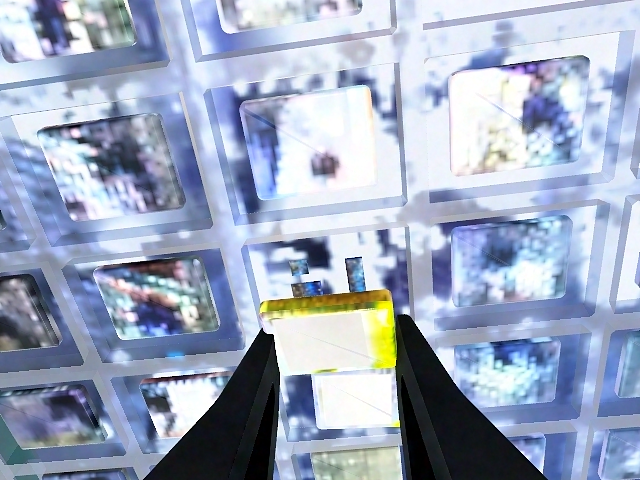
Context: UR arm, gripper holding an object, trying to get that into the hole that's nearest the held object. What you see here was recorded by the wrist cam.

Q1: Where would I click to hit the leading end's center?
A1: (331,326)

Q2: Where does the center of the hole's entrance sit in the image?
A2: (331,291)

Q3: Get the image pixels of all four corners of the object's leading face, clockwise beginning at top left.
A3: (259,298), (390,286), (397,352), (281,361)

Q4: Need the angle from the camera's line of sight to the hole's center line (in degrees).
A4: 34°

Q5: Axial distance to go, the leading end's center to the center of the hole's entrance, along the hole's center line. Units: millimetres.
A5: 16.5 mm

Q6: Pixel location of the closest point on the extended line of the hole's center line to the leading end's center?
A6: (331,327)

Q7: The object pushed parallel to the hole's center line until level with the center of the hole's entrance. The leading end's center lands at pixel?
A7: (331,290)

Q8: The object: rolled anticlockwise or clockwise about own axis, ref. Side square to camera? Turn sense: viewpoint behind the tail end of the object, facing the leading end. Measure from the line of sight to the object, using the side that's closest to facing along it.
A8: anticlockwise

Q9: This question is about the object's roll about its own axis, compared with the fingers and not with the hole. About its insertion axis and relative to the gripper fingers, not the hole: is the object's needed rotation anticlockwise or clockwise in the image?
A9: clockwise

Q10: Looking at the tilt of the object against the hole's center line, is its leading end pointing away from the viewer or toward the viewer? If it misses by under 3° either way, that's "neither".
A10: toward

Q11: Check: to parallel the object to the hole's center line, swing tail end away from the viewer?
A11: no
